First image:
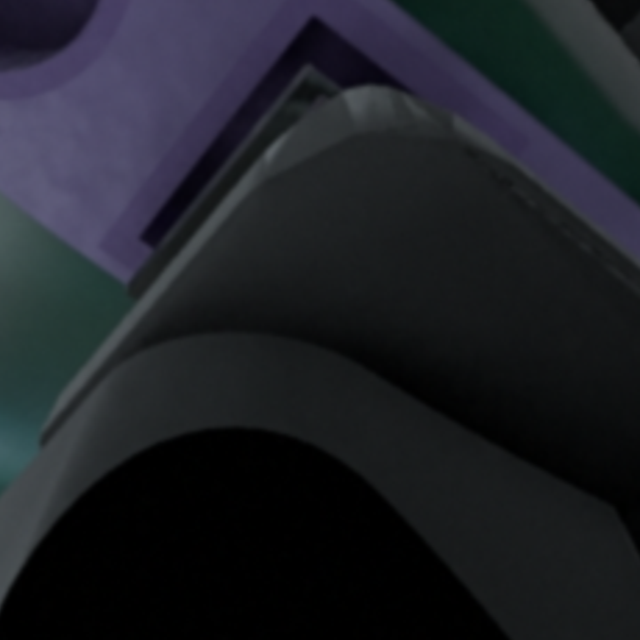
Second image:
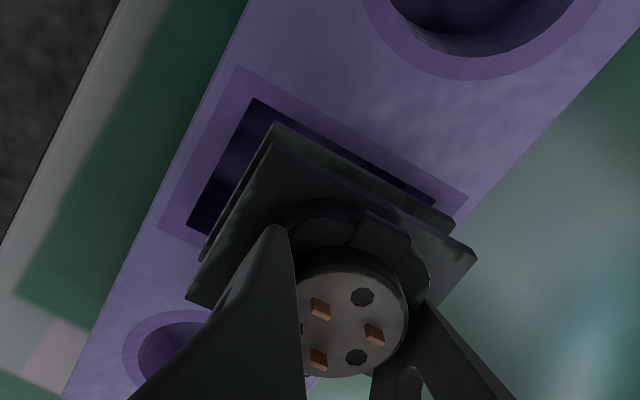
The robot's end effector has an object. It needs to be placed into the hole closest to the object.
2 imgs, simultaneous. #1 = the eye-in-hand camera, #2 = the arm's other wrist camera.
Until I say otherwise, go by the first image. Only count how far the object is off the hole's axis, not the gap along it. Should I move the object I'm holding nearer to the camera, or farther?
I should move it nearer.
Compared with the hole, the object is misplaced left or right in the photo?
Left
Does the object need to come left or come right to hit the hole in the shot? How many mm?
Right, 3.0 mm
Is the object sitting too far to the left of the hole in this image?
Yes
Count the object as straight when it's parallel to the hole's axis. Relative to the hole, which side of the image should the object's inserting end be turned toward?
Right
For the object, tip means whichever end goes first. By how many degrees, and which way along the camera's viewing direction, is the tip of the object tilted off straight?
7° toward the camera
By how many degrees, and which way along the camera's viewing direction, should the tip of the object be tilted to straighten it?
7° away from the camera
